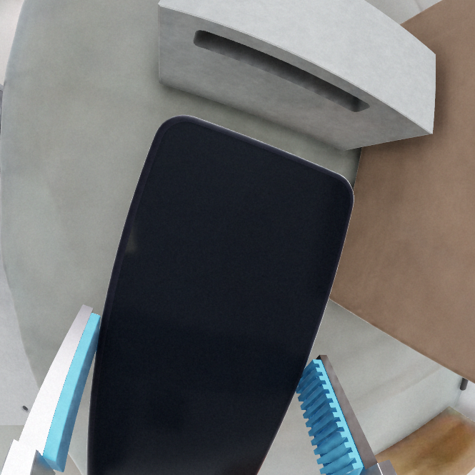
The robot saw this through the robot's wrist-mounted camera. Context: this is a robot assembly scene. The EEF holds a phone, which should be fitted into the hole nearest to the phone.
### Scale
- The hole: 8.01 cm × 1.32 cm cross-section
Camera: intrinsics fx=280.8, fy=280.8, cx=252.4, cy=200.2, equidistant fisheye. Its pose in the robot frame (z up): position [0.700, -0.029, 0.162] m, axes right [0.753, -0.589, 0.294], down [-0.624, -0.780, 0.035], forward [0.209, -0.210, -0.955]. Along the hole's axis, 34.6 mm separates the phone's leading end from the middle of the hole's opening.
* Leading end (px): (268, 147)
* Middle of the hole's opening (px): (287, 72)
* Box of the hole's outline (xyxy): [192, 28, 372, 113]
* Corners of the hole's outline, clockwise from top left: (196, 28), (372, 106), (355, 113), (192, 44)
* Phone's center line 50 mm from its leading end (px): (228, 284)
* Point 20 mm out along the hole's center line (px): (275, 114)
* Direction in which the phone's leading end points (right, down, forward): [0.28, -0.95, 0.14]
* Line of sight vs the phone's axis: 71°
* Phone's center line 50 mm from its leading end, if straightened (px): (231, 282)
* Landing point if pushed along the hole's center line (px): (290, 67)
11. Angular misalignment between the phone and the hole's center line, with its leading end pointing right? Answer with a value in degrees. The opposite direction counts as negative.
1
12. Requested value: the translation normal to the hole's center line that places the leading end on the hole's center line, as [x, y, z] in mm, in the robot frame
[0.4, -0.6, -4.6]
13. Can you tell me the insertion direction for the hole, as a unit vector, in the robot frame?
[0.81, 0.59, 0.00]
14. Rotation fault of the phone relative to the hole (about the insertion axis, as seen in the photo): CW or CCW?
CCW
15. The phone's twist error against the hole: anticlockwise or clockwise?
The twist error is anticlockwise.
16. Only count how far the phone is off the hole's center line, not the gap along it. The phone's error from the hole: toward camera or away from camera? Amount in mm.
Toward camera, 4.6 mm.
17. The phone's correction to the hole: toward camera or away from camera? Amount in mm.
Away from camera, 4.6 mm.
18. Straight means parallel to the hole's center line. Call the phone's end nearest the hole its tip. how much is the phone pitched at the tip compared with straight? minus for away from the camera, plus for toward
-5°
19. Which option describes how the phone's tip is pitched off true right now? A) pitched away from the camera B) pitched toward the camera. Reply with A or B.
A
